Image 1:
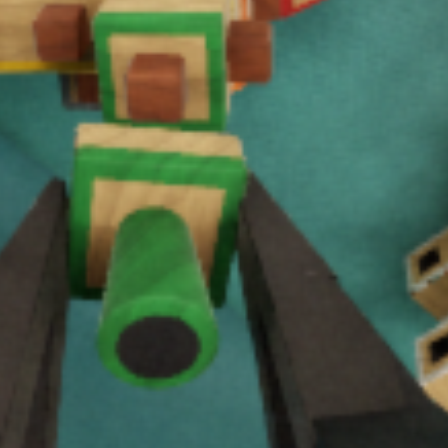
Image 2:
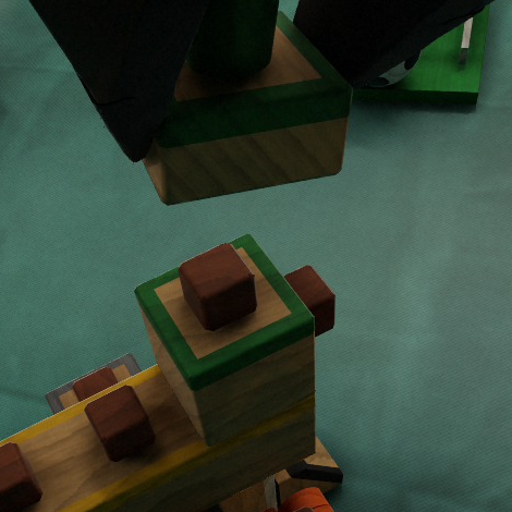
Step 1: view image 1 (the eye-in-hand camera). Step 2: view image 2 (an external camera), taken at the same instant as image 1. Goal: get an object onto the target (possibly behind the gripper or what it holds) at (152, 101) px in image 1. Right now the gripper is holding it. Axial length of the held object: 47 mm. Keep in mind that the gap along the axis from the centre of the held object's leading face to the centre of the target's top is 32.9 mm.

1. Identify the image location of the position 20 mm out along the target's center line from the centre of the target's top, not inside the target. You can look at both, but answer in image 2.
[203, 199]
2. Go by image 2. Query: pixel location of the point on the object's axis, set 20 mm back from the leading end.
[228, 31]
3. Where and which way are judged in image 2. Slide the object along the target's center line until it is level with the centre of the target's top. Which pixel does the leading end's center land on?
[241, 269]
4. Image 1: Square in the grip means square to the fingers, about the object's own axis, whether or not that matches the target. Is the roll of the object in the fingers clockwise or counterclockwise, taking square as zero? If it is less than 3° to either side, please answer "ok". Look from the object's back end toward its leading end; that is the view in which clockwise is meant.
Clockwise
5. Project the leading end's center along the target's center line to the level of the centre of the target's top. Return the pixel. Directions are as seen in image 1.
[173, 114]
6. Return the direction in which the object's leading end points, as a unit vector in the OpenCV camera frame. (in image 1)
[0.02, -0.44, 0.90]
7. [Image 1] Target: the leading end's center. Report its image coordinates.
[150, 197]
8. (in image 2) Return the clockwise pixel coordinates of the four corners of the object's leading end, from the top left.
[121, 119], [279, 93], [343, 177], [163, 210]
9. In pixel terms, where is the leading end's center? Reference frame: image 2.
[226, 146]
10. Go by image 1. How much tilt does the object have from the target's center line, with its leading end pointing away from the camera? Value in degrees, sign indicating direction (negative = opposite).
10
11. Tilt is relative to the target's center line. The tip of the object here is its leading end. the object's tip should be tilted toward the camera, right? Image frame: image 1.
yes
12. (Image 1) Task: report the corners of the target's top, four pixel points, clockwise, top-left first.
[123, 76], [178, 77], [181, 125], [128, 123]
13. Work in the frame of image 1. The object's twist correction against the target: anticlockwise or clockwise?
The twist correction is anticlockwise.
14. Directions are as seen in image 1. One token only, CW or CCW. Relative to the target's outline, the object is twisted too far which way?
CW
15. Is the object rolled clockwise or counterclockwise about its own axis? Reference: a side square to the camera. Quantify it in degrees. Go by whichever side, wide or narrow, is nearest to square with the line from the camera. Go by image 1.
Clockwise, 9°
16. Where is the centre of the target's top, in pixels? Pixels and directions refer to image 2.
[215, 268]
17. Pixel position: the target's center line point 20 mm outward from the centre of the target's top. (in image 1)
[137, 147]
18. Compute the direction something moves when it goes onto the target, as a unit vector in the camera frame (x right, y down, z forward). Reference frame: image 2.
[0.16, 0.51, 0.85]
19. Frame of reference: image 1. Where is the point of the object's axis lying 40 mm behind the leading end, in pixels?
[156, 320]
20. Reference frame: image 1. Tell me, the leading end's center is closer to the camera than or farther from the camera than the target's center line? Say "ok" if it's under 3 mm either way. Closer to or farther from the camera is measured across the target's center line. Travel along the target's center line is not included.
ok
